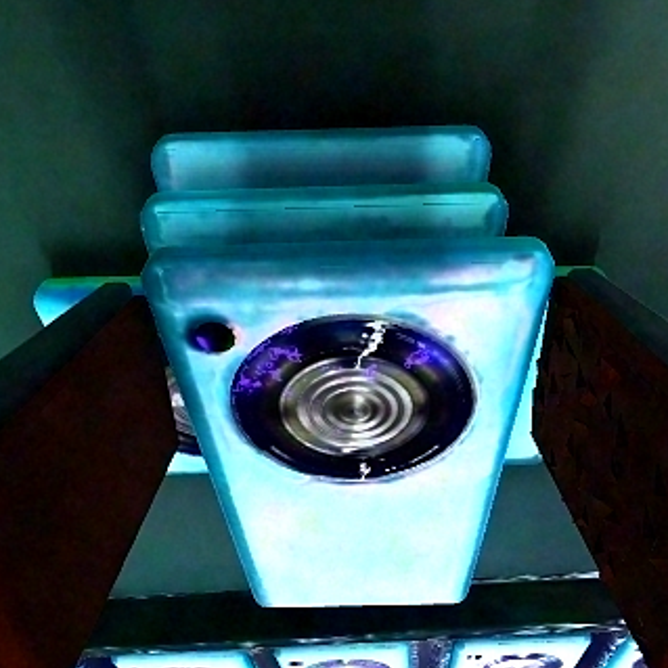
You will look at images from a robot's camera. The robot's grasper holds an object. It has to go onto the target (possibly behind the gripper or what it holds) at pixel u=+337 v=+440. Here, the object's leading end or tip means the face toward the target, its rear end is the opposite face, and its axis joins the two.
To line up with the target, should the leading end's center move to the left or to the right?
left
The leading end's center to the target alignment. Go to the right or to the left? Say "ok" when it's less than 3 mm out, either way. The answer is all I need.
left
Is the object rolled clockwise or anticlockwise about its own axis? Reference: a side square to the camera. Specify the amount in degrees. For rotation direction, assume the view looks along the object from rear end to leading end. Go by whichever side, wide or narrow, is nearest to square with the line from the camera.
anticlockwise, 1°
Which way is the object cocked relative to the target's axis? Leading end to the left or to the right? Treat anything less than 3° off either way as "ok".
ok
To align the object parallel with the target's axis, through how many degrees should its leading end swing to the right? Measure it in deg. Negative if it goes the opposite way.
-1
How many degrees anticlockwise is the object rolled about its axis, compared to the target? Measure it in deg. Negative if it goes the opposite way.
0
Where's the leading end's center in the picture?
(355, 468)
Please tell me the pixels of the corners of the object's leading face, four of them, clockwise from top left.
(141, 242), (553, 230), (464, 582), (257, 586)
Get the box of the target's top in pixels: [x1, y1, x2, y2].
[137, 209, 508, 561]
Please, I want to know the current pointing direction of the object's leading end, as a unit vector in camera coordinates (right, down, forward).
[-0.01, -0.75, 0.66]
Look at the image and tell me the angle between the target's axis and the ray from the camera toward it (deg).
51°
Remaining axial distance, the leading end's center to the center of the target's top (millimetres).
7.5 mm
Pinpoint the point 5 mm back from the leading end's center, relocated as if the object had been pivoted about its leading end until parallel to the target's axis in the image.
(356, 489)
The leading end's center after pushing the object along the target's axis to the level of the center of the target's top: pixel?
(354, 439)
